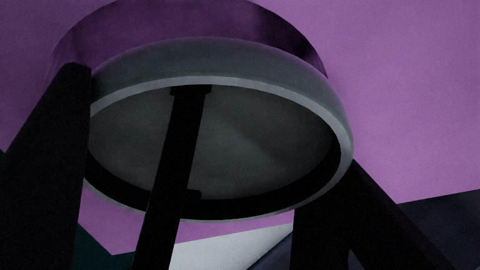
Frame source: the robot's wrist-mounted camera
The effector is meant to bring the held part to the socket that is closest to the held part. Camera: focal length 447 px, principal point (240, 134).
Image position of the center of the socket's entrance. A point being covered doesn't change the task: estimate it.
(190, 115)
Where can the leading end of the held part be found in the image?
(210, 125)
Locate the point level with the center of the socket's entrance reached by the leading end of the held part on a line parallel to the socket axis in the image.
(210, 103)
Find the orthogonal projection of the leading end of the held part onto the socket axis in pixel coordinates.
(190, 137)
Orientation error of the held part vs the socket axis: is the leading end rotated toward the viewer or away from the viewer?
toward
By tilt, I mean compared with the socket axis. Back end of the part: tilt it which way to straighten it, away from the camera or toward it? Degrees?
Toward the camera, 8°
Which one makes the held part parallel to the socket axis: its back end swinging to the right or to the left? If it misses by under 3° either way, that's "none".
none
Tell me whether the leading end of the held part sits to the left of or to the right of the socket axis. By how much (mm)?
right, 3.6 mm
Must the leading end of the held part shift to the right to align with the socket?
no
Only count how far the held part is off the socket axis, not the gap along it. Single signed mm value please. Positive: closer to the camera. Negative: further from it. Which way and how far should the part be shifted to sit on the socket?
-3.4
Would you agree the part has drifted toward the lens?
Yes
